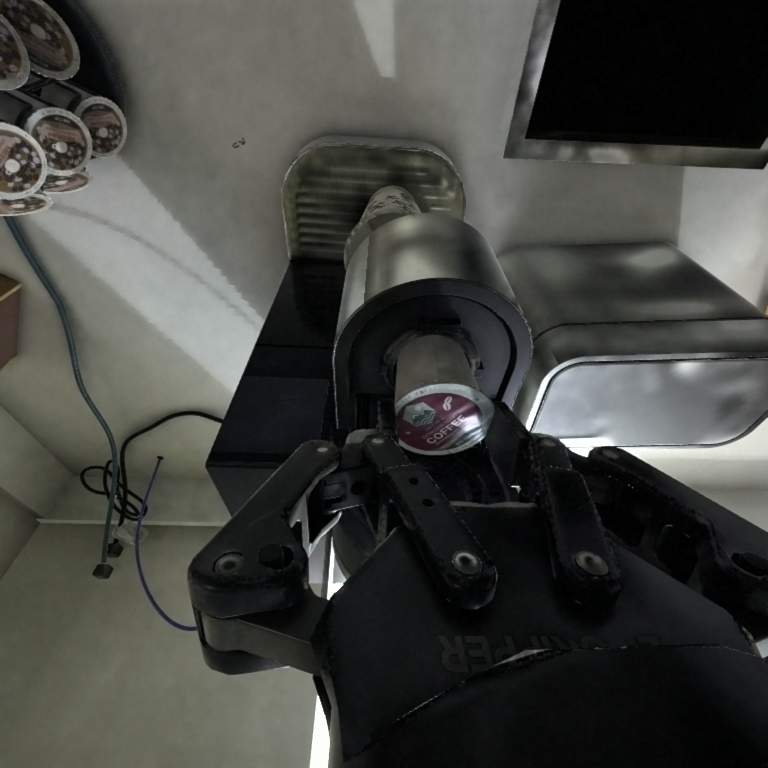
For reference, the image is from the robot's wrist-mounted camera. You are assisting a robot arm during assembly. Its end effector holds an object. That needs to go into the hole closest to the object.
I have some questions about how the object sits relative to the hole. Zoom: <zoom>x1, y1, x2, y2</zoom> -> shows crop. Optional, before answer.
<zoom>310, 230, 530, 450</zoom>
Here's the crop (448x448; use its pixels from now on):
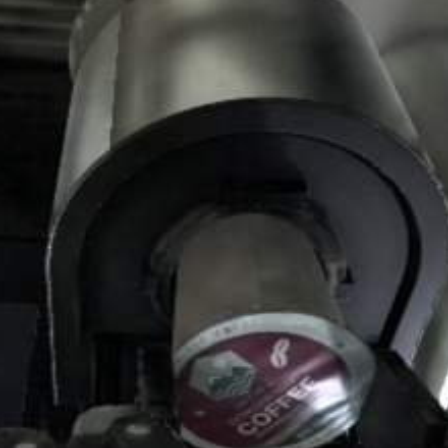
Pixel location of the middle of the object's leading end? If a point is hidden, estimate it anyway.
[245, 268]
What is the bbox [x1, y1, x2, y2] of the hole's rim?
[170, 227, 327, 343]
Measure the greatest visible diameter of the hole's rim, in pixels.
159
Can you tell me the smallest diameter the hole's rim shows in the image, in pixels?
116
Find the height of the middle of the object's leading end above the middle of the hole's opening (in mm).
7
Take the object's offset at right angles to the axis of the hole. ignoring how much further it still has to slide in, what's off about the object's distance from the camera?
it's too close
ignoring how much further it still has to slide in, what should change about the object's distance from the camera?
make it farther
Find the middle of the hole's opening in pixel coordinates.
[247, 289]
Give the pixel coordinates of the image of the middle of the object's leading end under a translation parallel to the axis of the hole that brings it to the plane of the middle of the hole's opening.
[243, 253]
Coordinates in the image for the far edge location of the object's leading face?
[252, 317]
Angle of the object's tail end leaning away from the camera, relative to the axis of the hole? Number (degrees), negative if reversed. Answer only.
-2
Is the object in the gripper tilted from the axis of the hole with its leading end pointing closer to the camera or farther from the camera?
Farther
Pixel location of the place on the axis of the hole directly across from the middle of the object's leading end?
[249, 305]
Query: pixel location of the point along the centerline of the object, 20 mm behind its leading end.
[254, 318]
